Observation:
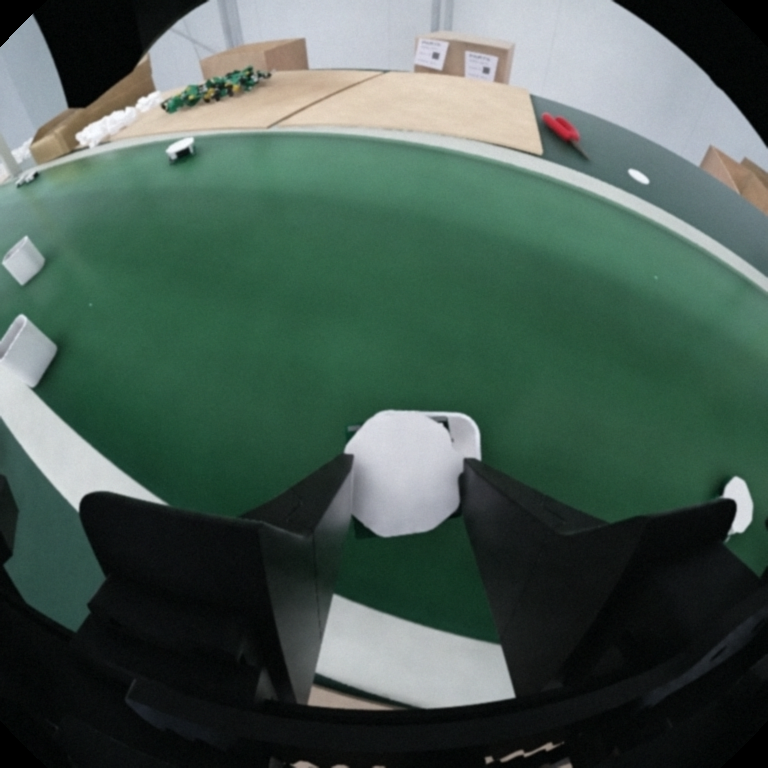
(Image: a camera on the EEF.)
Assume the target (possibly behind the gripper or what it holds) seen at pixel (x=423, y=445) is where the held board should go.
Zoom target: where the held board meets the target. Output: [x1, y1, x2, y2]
[280, 390, 570, 680]
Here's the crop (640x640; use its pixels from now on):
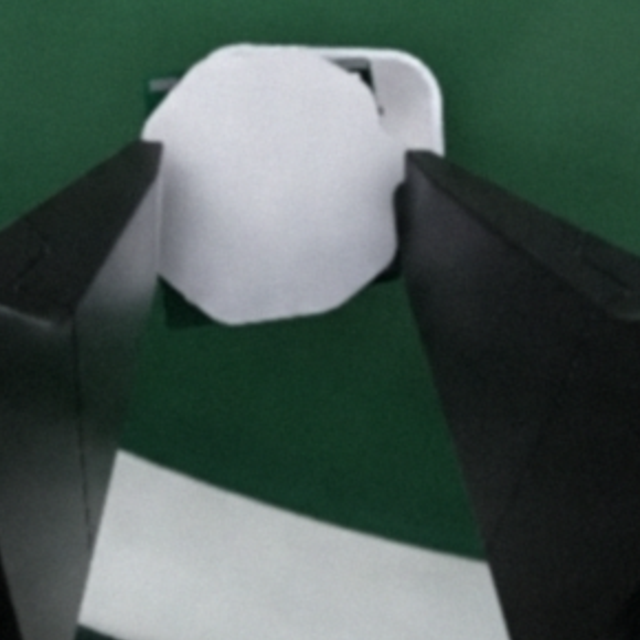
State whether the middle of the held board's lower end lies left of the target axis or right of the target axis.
Left
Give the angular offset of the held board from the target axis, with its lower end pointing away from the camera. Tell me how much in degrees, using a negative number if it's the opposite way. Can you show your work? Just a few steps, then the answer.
Lower end at (272,188)
10 mm back along its center line: (281,180)
If it were straight, that would be at (275,172)
The difference has a component of 6.0 px toward the camera
At about 7.04 px/mm, that's 6.0 / 7.04 = 0.9 mm
Its back end leans asin(0.9 / 10) = 5° that way, so its lower end points away from the camera
Answer: +5
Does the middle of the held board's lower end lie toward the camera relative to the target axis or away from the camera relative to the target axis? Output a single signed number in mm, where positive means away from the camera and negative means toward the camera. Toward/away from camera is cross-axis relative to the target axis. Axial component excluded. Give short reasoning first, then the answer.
Lower end at (272,188), target at (316,123)
Gap along the axis ≈ 7.4 mm
Pushed straight on, it lands at (270,198)
Its miss has a component of 84.4 px toward the camera
Scale that way ≈ 5.96 px/mm
Offset = 84.4 / 5.96 = 14.2 mm
Answer: -14.2
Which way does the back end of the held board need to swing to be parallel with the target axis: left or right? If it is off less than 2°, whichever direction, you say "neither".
Left
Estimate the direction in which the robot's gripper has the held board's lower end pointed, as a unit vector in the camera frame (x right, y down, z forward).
[-0.08, 0.36, 0.93]
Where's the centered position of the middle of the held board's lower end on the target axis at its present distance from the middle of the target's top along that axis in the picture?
(320,109)
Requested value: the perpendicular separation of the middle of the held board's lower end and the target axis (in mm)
14.7 mm
